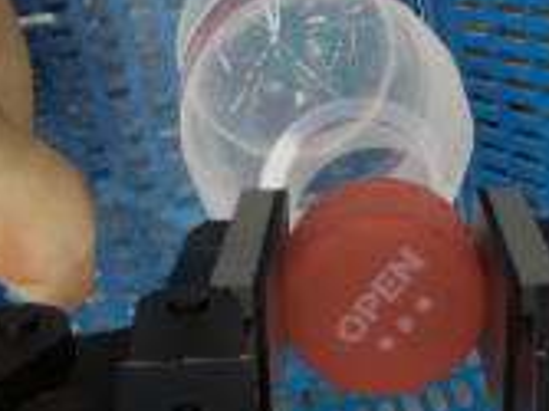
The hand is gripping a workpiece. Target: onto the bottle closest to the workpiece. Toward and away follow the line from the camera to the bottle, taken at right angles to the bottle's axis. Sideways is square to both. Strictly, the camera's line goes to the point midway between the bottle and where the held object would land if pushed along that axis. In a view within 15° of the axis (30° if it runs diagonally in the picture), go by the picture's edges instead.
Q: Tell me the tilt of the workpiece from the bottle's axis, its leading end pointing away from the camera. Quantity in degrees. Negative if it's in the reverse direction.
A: 5

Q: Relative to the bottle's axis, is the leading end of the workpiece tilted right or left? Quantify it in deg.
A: Right, 8 deg

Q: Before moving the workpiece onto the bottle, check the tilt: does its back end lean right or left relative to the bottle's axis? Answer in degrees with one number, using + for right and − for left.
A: -8

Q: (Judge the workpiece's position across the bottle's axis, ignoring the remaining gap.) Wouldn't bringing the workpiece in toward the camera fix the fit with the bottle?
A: Yes

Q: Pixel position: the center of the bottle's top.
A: [358, 195]

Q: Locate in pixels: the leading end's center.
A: [381, 269]

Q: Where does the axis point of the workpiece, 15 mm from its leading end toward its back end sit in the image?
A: [383, 312]

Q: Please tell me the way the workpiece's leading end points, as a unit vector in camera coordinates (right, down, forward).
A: [-0.03, -0.20, 0.98]

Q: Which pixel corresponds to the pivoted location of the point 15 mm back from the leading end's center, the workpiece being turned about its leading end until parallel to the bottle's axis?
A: [401, 312]
